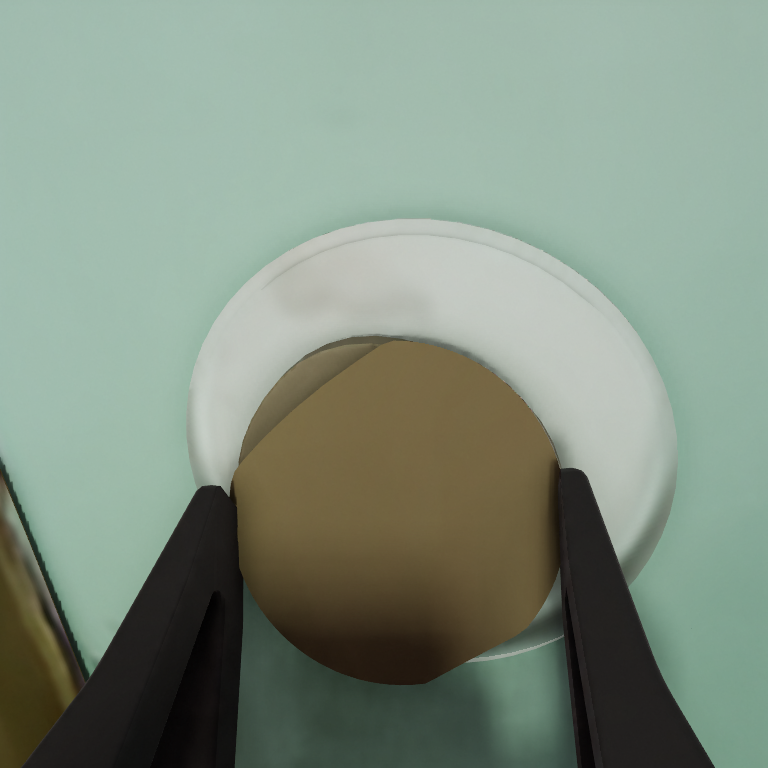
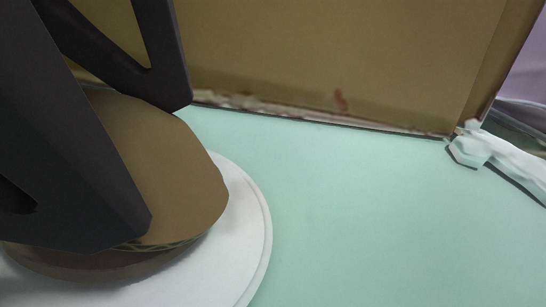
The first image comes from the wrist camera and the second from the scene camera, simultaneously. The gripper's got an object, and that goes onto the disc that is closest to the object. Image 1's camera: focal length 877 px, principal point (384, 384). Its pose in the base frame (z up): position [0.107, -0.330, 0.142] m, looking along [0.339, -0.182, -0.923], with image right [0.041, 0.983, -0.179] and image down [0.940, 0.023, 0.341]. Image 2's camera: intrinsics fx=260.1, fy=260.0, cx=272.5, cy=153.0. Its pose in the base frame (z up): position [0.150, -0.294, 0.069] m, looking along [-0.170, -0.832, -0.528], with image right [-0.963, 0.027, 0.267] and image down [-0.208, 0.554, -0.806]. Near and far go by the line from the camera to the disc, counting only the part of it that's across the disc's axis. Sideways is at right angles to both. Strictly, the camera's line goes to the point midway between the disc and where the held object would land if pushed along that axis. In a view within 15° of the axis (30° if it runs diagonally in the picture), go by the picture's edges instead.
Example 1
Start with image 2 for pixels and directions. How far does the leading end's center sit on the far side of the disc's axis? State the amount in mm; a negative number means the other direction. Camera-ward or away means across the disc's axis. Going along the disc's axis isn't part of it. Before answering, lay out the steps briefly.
Image 2: leading end at (139, 161), disc at (129, 183)
Image 1: leading end at (394, 509), disc at (397, 498)
Let g be the gap along the axis, d the offset away from image 2's camera, and s the offset to the right in image 2
s ≈ 2.5 mm
In image 2 it looks 5.7 mm out along the axis: 0.74 g + 0.67 d - 0.01 s = 5.7
In image 1 it looks 0.2 mm across the axis (right is positive): -0.75 d - 0.67 s = 0.2
Solving: g = 10.0 mm, d = -2.5 mm
Final answer: -2.5

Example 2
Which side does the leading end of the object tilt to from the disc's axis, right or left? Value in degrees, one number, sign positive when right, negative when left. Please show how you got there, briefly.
Leading end at (139, 161)
10 mm back along its center line: (153, 134)
If it were straight, that would be at (139, 129)
The difference has a component of 14.5 px right
At about 4.39 px/mm, that's 14.5 / 4.39 = 3.3 mm
Its back end leans asin(3.3 / 10) = 19° that way, so its leading end points left
Final answer: -19
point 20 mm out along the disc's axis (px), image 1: (375, 561)
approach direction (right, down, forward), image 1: [0.18, -0.34, 0.92]
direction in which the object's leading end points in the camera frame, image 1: [0.20, 0.01, 0.98]
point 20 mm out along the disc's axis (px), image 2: (127, 124)
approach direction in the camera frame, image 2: [-0.27, 0.81, 0.53]
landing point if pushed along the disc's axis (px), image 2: (139, 188)
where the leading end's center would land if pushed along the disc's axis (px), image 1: (404, 481)
